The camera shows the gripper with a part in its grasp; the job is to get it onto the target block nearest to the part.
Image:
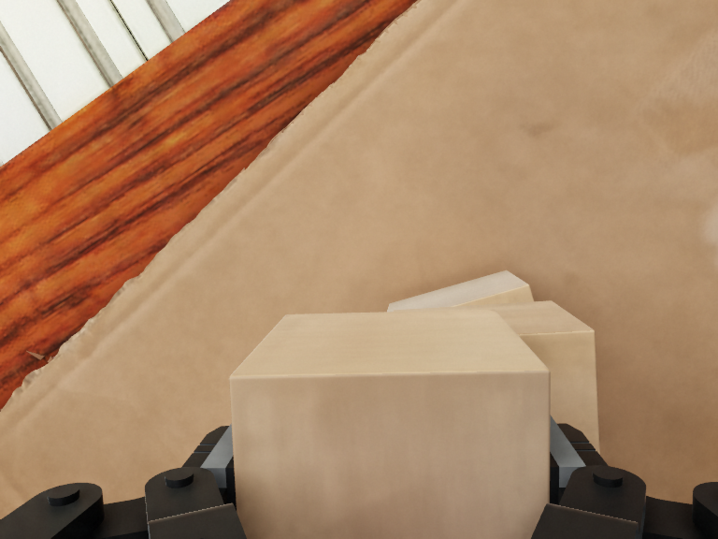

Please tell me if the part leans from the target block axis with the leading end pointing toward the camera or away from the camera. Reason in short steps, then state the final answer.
If it were straight, the part would be seen about 19° from end-on
It's seen about 20° from end-on
Its back end leans 20 - 19 = 1° away from the camera, so its leading end points toward the camera
Answer: toward
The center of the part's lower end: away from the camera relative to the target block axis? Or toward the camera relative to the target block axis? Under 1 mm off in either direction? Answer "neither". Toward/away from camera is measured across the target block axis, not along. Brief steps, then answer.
Leading end at [391, 410], target block at [492, 435]
Gap along the axis ≈ 3.8 mm
Pushed straight on, it lands at [392, 406]
Its miss has a component of 34.4 px toward the camera
Scale that way ≈ 3.34 px/mm
Offset = 34.4 / 3.34 = 10.3 mm
Answer: toward
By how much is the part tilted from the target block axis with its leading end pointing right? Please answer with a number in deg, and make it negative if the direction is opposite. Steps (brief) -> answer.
Leading end at [391, 410]
50 mm back along its center line: [391, 494]
If it were straight, that would be at [378, 487]
The difference has a component of 12.3 px right
At about 4.82 px/mm, that's 12.3 / 4.82 = 2.6 mm
Its back end leans asin(2.6 / 50) = 3° that way, so its leading end points left
Answer: -3
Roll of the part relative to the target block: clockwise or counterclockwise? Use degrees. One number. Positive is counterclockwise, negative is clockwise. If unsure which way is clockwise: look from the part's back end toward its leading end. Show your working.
Across its leading end, its midline runs from [289, 411] to [496, 408]
Matched to the target block, that would run from [289, 416] to [496, 404]
So it's rolled about 2° clockwise
Answer: -2
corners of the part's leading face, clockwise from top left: [284, 314], [495, 308], [497, 504], [294, 506]
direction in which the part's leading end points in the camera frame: [0.05, -0.12, 0.99]
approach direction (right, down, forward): [0.11, -0.09, 0.99]
